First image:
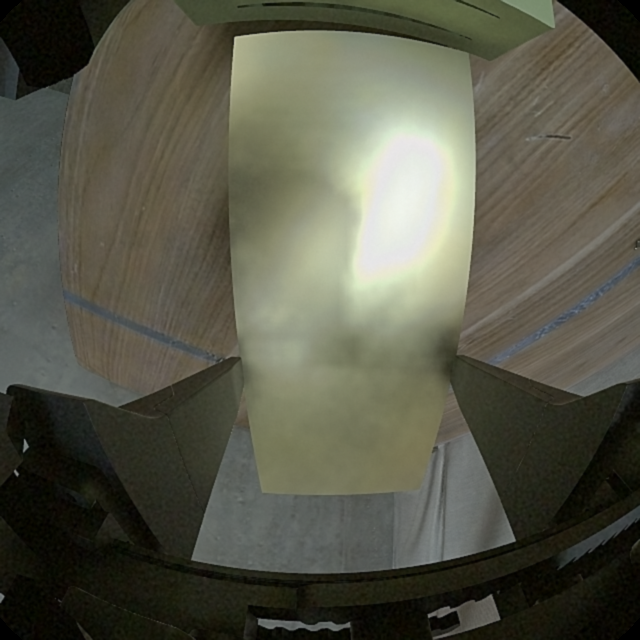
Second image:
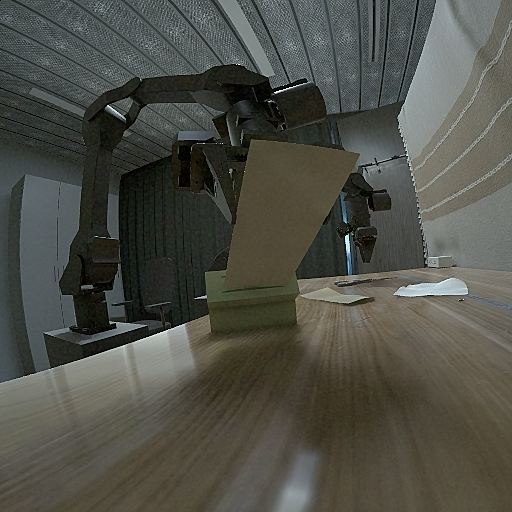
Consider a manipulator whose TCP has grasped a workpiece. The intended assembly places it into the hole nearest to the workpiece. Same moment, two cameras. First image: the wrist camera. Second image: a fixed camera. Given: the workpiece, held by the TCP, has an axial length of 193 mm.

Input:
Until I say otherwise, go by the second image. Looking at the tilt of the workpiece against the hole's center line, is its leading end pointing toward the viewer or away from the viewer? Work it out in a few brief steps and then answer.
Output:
If it were straight, the workpiece would be seen about 23° from end-on
It's seen about 30° from end-on
Its back end leans 30 - 23 = 7° away from the viewer, so its leading end points toward the viewer
=> toward
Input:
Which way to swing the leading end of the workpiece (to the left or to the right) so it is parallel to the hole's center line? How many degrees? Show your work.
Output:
Leading end at (256, 285)
50 mm back along its center line: (265, 264)
If it were straight, that would be at (261, 268)
The difference has a component of 2.2 px to the right
At about 0.95 px/mm, that's 2.2 / 0.95 = 2.3 mm
Its back end leans asin(2.3 / 50) = 3° that way, so its leading end points to the left
=> right, 3 degrees
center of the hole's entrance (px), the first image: (359, 9)
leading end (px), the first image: (356, 32)
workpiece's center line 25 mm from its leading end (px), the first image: (358, 92)
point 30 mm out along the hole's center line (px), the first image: (351, 79)
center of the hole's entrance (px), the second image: (255, 288)
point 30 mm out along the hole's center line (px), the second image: (258, 279)
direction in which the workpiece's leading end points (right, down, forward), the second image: [-0.18, 0.56, 0.81]
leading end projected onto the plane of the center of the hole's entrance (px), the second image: (255, 288)
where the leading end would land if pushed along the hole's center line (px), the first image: (358, 10)
